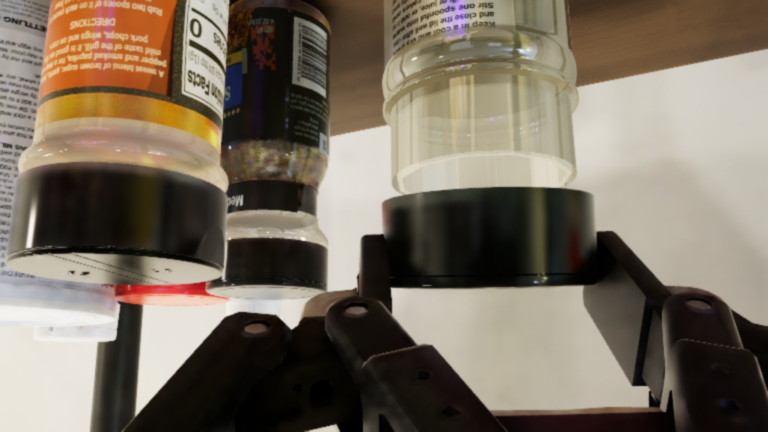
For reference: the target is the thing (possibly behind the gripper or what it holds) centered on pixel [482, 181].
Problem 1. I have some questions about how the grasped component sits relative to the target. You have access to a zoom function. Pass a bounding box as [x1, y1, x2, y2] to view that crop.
[270, 20, 660, 410]
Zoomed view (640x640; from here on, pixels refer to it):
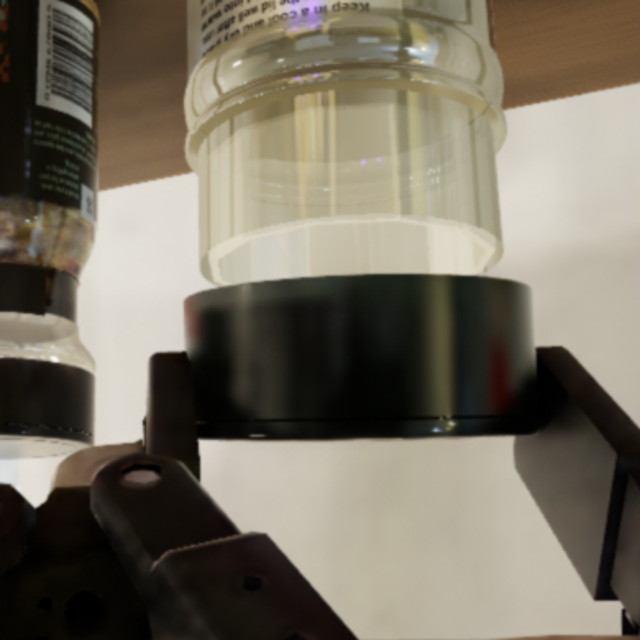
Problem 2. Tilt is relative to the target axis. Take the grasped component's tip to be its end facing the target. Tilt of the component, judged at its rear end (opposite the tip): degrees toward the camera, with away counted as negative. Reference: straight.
-9°
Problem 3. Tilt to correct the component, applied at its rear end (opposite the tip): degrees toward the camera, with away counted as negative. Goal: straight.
9°
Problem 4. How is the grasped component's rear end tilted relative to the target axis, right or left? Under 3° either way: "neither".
neither
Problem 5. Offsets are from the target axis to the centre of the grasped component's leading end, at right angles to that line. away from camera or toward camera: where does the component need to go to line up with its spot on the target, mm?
away from camera, 10 mm
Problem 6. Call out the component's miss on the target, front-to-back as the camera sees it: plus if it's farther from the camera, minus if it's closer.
-10 mm
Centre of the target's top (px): (348, 265)
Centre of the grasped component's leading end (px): (353, 296)
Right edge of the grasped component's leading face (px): (530, 290)
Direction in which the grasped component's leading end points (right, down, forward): [-0.02, -1.00, 0.09]
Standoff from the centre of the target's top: 8 mm
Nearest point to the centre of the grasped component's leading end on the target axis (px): (350, 312)
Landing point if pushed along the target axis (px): (351, 248)
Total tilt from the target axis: 9°
